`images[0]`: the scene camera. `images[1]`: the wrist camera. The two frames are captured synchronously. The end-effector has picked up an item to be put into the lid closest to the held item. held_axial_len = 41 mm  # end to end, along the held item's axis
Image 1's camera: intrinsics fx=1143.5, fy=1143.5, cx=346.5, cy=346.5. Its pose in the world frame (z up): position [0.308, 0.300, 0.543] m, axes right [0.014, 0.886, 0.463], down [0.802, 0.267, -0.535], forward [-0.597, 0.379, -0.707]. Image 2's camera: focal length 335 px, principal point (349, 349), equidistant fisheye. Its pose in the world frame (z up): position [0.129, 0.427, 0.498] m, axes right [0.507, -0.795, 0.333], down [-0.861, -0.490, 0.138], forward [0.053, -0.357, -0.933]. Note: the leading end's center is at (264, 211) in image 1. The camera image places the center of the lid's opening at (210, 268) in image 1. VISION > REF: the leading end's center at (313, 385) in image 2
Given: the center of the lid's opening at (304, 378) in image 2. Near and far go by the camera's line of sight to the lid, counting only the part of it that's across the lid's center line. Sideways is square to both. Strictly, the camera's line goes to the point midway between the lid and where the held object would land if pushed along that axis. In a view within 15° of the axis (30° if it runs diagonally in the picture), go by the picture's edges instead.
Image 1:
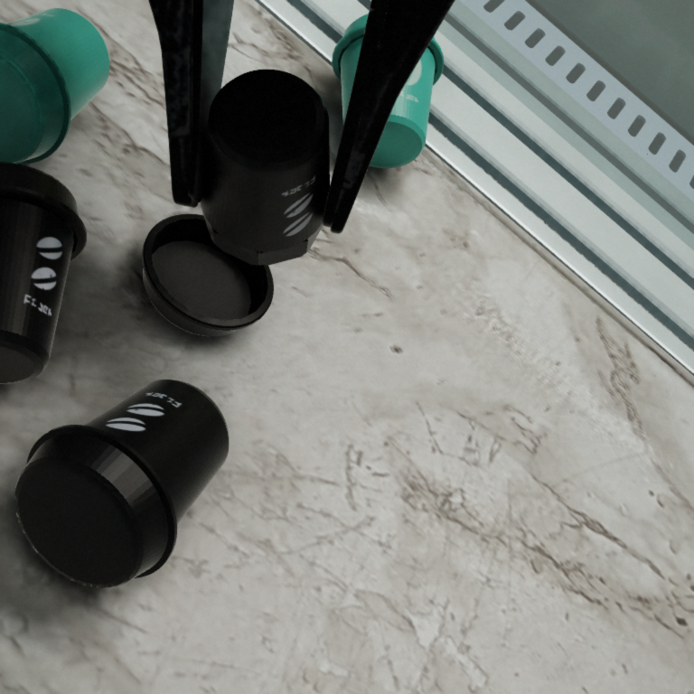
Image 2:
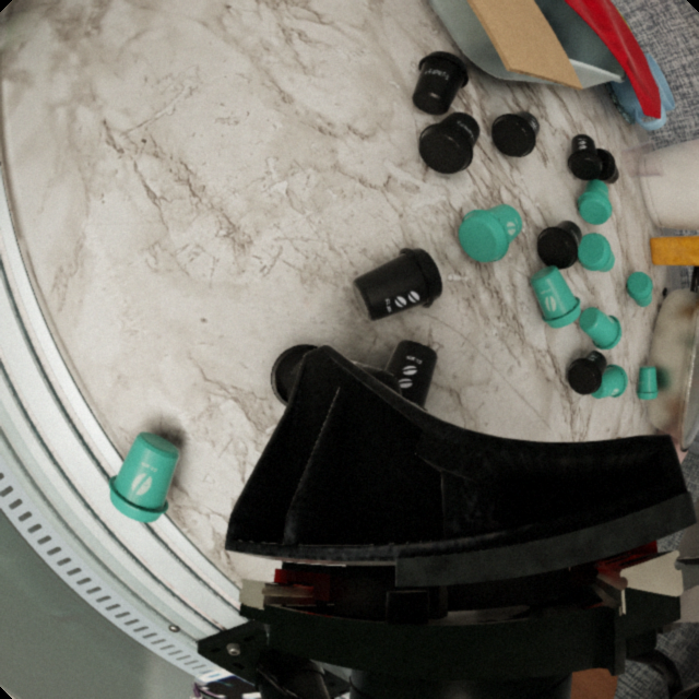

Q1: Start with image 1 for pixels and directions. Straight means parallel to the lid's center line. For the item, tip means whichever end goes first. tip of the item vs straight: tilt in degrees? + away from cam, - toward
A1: +22°
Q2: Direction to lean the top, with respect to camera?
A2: Away from the camera.
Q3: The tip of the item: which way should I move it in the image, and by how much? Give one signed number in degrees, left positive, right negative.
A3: 15°
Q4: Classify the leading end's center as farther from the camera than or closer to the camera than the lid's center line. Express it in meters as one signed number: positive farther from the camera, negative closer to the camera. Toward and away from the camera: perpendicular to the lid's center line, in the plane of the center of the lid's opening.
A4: 0.000
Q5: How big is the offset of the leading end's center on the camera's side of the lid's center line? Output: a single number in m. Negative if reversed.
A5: 0.000
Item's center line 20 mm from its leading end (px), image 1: (266, 167)
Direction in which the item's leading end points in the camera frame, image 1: [-0.09, 0.39, 0.92]
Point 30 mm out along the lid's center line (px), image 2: (318, 393)
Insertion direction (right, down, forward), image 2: [-0.33, -0.14, 0.93]
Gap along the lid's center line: 0.027 m
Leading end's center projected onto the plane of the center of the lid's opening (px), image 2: (301, 373)
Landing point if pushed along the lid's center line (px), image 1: (221, 276)
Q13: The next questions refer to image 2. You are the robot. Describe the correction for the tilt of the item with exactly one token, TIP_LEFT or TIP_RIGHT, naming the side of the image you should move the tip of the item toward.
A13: TIP_RIGHT
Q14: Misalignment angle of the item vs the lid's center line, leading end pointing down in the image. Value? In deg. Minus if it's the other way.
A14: 0
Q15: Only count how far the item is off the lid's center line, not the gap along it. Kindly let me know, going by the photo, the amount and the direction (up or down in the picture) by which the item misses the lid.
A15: Up, 3 mm
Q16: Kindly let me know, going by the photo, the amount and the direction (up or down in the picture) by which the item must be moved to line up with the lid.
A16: Down, 3 mm
